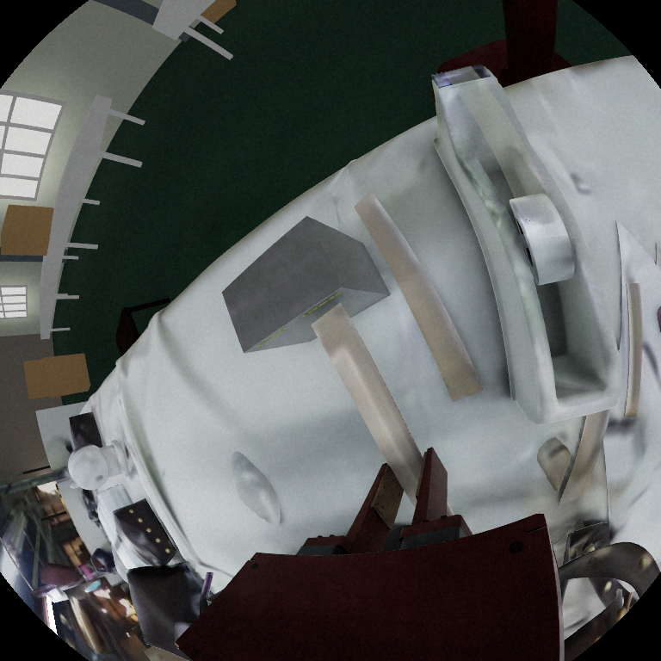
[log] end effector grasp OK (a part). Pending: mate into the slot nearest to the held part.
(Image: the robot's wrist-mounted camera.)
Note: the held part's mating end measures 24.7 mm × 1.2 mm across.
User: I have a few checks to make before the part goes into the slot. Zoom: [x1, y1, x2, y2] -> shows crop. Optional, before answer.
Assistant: [250, 240, 430, 420]
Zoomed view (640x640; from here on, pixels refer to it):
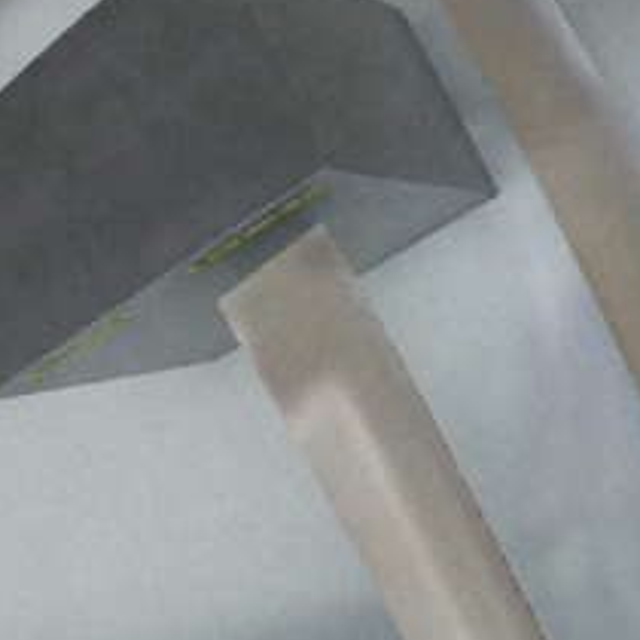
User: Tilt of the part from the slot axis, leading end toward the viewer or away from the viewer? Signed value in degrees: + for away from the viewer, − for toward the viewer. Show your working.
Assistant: If it were straight, the part would be seen about 77° from end-on
It's seen about 79° from end-on
Its rear end leans 79 - 77 = 2° away from the viewer, so its leading end points toward the viewer
Final answer: -2
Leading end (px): (267, 259)
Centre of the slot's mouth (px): (252, 231)
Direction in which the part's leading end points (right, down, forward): [-0.49, -0.86, 0.13]
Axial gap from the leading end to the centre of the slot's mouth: 5.6 mm
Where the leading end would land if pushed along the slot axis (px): (253, 230)
